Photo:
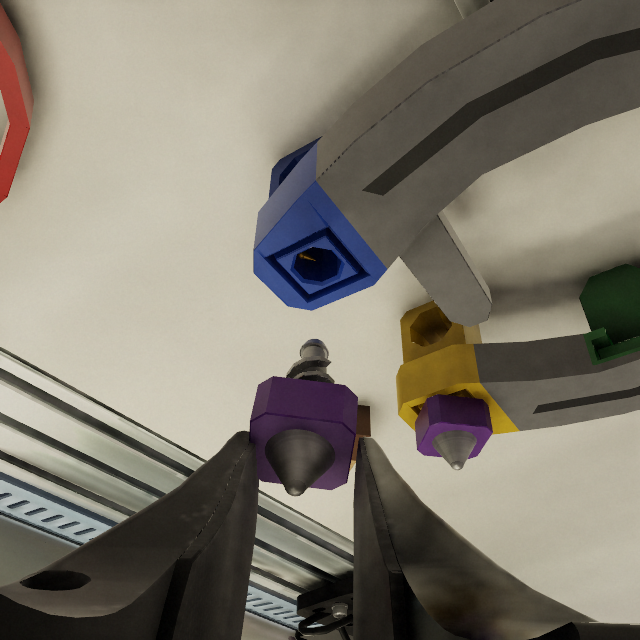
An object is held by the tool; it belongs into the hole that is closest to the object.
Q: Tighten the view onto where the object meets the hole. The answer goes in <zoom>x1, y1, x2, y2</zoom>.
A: <zoom>200, 220, 460, 480</zoom>
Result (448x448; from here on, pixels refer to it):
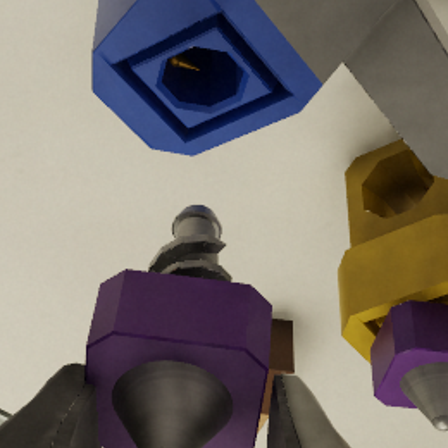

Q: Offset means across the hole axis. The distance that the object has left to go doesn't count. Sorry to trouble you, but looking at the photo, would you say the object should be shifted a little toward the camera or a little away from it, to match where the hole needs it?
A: toward

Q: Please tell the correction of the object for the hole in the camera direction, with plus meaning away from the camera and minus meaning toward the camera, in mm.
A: -3 mm

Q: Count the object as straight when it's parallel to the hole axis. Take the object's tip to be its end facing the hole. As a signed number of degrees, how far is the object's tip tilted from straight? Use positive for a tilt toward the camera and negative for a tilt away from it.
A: -10.8°

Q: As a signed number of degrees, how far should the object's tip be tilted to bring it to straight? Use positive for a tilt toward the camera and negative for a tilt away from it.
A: +10.8°

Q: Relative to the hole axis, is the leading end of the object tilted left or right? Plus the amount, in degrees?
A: Right, 4.0 degrees

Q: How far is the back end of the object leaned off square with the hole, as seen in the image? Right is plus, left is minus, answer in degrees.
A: -4.0°
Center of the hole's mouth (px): [202, 80]
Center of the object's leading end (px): [198, 217]
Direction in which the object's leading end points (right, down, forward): [0.08, -0.61, 0.79]
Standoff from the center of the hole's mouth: 24 mm
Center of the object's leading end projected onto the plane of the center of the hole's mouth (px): [202, 95]
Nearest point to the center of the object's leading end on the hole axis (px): [198, 203]
